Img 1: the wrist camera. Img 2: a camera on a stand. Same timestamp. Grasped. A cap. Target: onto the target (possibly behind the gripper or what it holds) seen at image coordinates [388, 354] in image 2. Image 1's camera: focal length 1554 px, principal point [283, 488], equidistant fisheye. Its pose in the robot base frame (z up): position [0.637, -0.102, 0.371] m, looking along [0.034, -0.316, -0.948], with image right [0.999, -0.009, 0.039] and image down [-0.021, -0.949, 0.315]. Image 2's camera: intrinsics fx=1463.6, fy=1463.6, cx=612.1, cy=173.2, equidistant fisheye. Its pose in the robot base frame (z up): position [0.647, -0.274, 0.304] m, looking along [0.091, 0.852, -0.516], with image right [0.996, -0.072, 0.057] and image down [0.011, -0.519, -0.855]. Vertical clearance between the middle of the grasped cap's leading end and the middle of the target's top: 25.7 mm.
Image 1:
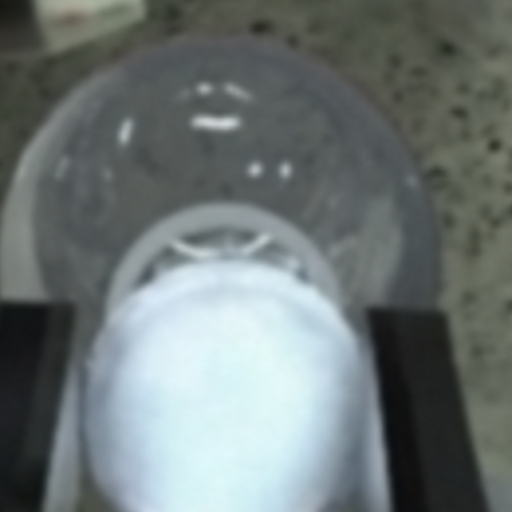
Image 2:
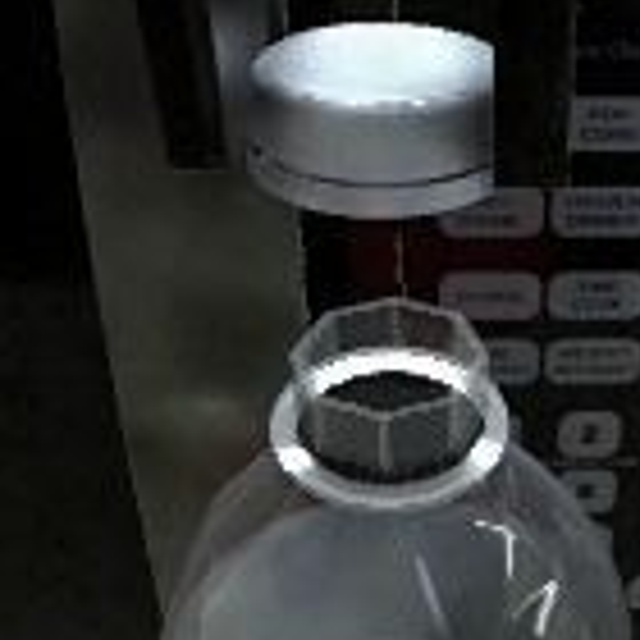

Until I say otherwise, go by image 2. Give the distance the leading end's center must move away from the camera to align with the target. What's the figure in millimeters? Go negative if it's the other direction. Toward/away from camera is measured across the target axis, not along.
+0.2
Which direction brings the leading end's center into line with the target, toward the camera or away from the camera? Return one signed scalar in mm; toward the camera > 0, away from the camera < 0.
-0.2
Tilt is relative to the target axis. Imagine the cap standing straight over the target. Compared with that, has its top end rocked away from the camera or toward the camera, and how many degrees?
Away from the camera, 7.6 degrees.
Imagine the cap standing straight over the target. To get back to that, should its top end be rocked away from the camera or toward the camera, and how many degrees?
Toward the camera, 7.6 degrees.
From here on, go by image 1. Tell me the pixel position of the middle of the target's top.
[226, 343]
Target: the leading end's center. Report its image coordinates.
[226, 404]
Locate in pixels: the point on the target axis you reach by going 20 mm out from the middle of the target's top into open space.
[227, 387]
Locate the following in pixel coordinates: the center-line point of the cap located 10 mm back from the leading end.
[226, 419]
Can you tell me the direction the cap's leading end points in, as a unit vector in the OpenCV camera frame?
[-0.04, -0.19, 0.98]
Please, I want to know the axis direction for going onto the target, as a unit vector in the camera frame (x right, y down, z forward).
[-0.04, -0.32, 0.95]
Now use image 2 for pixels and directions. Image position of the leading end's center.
[380, 164]
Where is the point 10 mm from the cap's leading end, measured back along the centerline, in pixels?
[379, 74]
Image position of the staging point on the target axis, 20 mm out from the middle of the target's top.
[383, 208]
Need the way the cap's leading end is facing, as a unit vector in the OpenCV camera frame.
[-0.05, 0.92, 0.40]
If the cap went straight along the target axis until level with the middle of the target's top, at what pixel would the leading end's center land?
[387, 355]
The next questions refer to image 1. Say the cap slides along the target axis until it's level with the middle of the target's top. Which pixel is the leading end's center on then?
[225, 345]
